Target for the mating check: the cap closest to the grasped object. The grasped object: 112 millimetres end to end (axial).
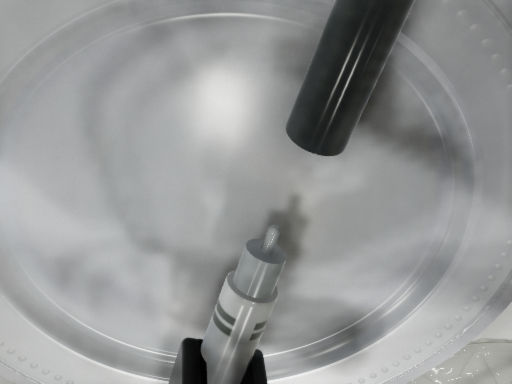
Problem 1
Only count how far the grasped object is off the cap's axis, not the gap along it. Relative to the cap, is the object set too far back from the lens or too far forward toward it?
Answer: Too far forward toward the lens, 5.8 mm.

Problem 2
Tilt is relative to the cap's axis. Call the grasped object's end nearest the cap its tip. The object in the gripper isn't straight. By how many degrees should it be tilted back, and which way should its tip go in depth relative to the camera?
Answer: 15°, tip toward the camera
